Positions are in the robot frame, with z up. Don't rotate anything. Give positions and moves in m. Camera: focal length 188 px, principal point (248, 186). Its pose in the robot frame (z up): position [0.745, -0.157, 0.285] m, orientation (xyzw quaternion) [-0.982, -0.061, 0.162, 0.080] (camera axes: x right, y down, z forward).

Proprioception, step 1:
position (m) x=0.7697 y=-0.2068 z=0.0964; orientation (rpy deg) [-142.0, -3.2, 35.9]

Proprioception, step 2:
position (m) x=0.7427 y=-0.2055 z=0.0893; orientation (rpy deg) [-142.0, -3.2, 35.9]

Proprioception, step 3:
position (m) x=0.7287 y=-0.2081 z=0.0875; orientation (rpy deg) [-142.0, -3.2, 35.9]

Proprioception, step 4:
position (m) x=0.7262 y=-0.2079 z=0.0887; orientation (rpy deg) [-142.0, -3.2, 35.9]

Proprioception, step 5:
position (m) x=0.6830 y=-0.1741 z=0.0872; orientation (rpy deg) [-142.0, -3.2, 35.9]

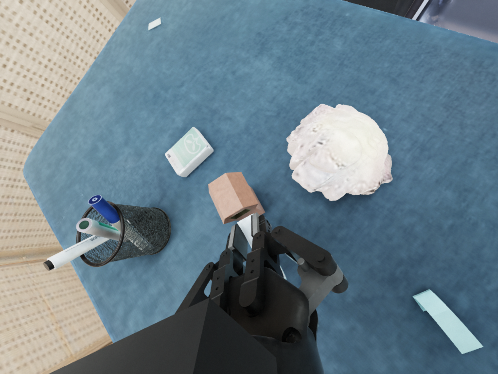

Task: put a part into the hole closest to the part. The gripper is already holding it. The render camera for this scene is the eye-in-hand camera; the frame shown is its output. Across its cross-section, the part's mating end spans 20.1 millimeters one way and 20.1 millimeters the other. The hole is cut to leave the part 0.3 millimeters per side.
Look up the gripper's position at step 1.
x=0.7697 y=-0.2068 z=0.0964
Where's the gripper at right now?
x=0.6830 y=-0.1741 z=0.0872
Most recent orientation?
[-142.0, -3.2, 35.9]
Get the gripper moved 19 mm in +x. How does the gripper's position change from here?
x=0.0190 y=0.0000 z=0.0000
